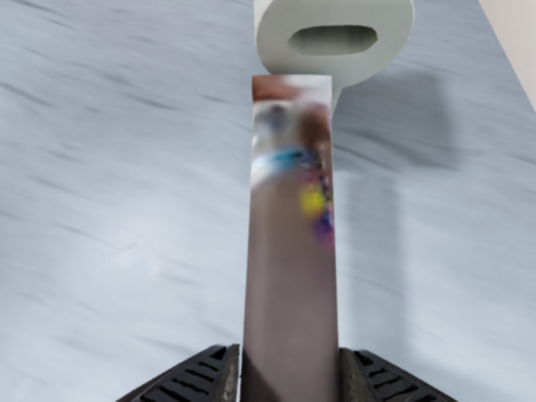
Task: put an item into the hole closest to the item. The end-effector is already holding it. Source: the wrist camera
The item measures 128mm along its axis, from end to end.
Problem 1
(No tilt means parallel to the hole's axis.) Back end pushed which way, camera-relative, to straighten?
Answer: Toward the camera.
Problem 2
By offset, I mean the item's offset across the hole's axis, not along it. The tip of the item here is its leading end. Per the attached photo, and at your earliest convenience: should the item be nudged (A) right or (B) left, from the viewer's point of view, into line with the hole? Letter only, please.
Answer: A
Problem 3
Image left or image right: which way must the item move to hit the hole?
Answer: Image right
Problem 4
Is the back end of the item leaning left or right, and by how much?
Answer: Left, 3.5°
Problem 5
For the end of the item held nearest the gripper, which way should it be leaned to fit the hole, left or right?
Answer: right
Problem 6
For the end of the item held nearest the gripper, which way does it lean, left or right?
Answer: left
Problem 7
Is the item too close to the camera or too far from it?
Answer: Too far
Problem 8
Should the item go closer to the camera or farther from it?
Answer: Closer
